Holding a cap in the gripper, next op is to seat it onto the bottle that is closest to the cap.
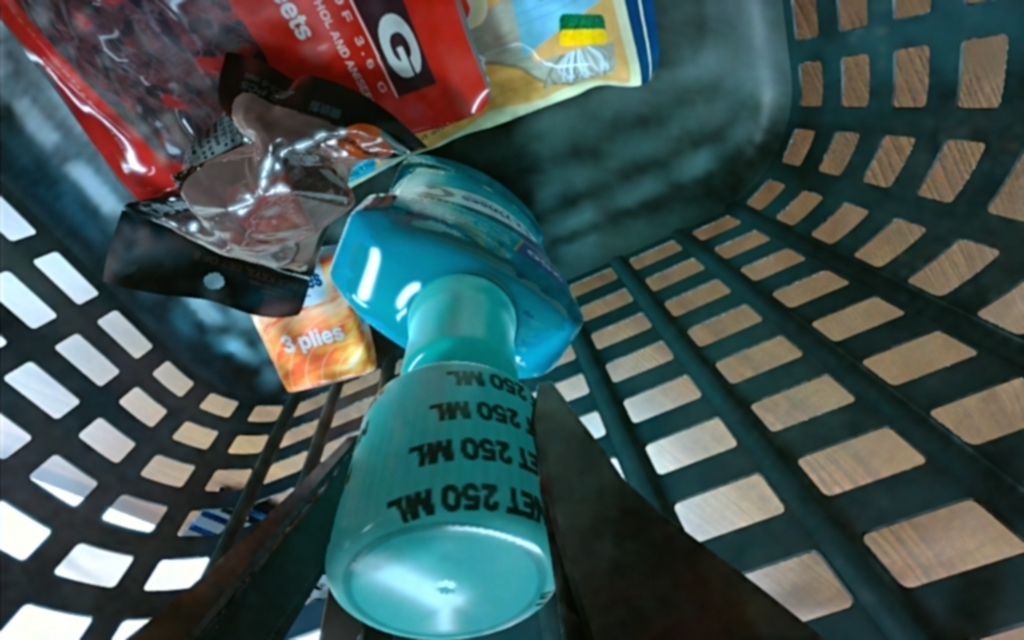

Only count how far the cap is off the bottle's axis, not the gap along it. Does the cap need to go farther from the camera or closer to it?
Closer to the camera, by 2.6 mm.
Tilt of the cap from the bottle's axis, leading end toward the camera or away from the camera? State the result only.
toward
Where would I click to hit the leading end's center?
(456, 430)
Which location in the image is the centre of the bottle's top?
(459, 392)
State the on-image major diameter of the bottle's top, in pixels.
121 px
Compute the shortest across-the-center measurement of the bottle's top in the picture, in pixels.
97 px
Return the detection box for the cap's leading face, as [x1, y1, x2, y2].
[366, 357, 544, 490]
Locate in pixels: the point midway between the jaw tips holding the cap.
(461, 440)
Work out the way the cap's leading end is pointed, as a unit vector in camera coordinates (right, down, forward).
[-0.06, -0.49, 0.87]
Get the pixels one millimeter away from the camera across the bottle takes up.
4.0
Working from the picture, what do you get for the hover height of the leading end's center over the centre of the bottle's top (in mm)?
8.1 mm
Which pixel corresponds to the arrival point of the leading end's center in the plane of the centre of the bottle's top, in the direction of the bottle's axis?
(458, 402)
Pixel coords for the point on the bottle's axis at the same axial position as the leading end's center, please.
(458, 419)
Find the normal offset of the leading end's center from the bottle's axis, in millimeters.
2.6 mm
